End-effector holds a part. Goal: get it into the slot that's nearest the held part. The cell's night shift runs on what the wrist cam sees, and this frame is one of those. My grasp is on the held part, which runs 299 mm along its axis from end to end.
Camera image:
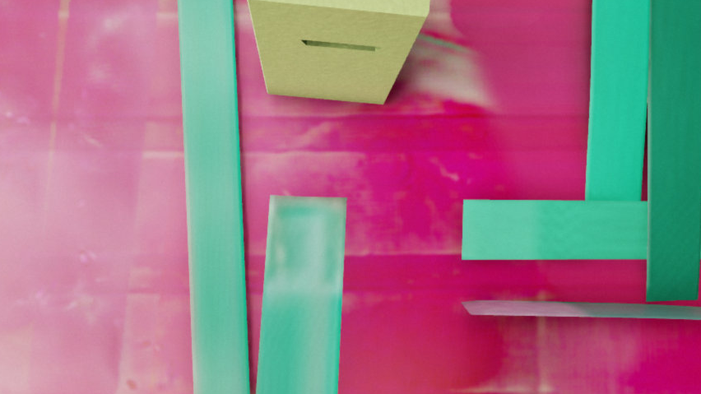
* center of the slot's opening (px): (341, 46)
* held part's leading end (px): (308, 195)
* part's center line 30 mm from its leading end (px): (298, 345)
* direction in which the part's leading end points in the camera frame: [0.06, -0.98, 0.18]
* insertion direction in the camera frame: [0.08, -1.00, 0.02]
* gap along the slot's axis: 33.2 mm
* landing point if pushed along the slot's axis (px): (321, 32)
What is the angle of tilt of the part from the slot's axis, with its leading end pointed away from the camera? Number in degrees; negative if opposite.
+9
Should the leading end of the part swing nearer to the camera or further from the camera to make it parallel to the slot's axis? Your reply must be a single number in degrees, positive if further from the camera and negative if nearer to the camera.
-9
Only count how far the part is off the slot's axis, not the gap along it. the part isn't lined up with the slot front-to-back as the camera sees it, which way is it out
forward, toward the camera
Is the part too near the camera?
Yes
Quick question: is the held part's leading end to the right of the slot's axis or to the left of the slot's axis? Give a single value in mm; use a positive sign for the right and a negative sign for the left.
-4.3
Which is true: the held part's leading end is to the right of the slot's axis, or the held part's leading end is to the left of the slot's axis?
left
